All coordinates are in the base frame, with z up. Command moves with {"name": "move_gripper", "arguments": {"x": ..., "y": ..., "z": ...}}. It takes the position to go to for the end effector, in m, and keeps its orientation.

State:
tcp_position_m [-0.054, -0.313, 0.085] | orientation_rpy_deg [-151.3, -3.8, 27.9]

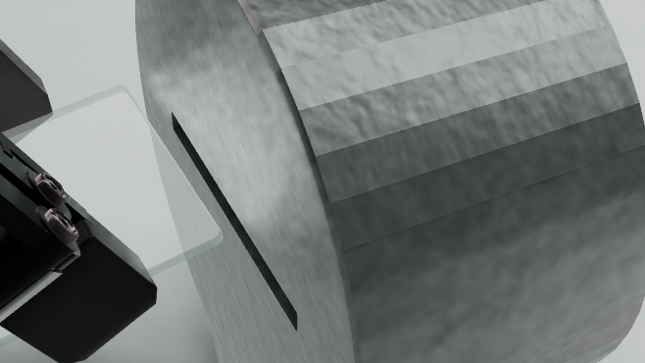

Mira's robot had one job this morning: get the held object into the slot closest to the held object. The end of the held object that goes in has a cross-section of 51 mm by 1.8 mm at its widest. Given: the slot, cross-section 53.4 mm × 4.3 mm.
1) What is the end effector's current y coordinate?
-0.313

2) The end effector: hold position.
{"name": "move_gripper", "arguments": {"x": -0.054, "y": -0.313, "z": 0.085}}
